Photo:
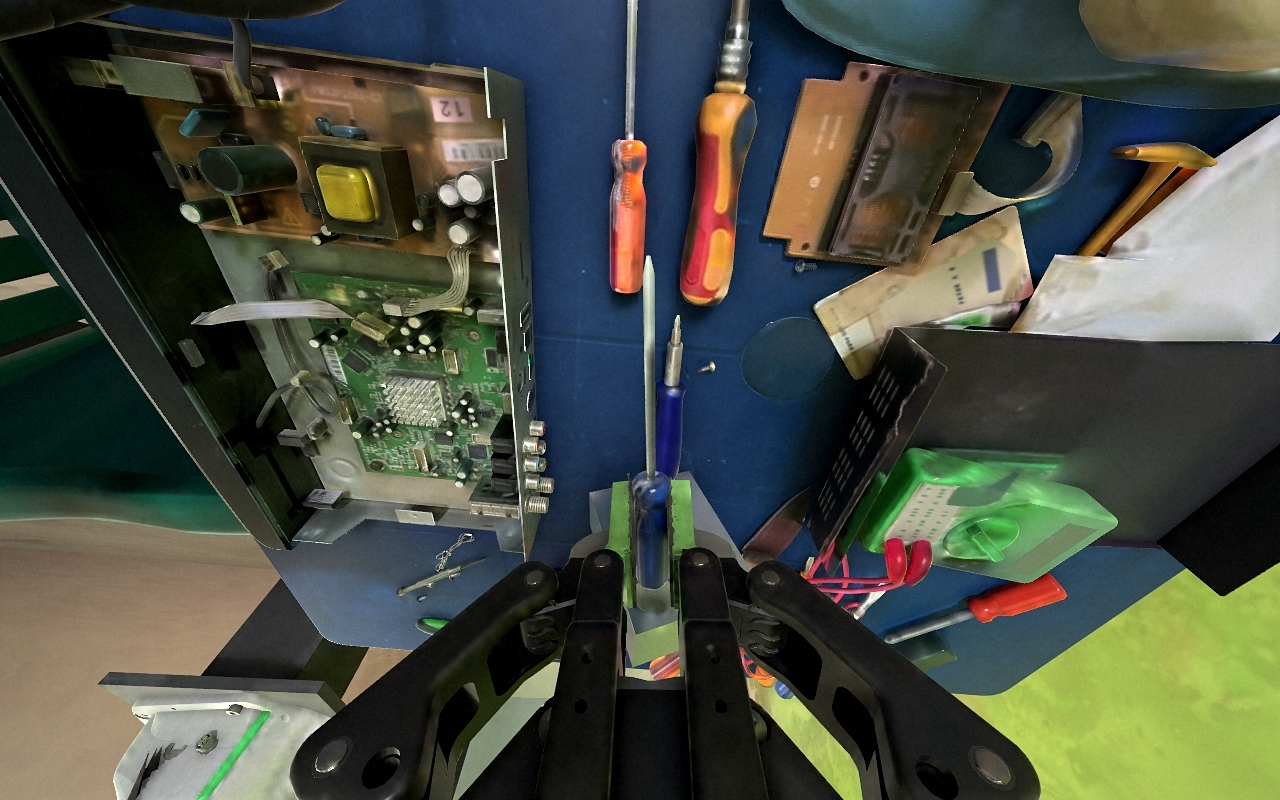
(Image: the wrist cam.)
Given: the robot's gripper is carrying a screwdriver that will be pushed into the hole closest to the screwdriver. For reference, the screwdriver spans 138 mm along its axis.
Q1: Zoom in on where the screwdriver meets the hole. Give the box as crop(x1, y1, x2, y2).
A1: crop(550, 430, 740, 620)
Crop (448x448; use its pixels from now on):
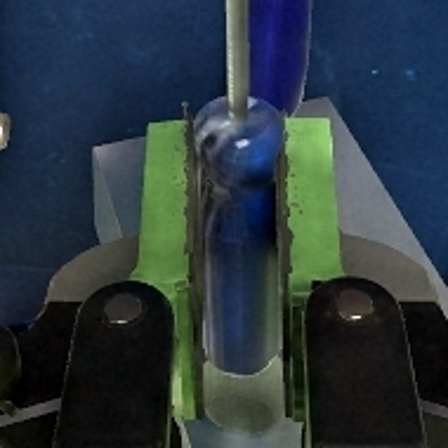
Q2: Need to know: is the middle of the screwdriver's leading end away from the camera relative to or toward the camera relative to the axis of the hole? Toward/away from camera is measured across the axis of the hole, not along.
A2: toward
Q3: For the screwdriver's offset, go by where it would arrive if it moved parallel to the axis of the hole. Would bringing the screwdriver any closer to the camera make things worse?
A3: Yes
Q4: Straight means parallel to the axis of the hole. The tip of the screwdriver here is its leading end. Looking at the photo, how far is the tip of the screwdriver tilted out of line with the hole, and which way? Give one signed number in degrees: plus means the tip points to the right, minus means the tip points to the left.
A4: 5°
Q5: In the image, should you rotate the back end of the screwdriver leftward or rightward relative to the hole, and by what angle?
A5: Rightward, 5°
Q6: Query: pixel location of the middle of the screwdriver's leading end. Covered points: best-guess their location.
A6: [241, 346]
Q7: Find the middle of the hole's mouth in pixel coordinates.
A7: [244, 386]
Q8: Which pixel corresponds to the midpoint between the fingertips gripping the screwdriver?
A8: [240, 167]
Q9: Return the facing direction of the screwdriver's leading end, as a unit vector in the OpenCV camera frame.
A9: [0.02, 0.84, 0.55]
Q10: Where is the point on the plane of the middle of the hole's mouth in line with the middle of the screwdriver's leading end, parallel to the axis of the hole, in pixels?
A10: [234, 399]
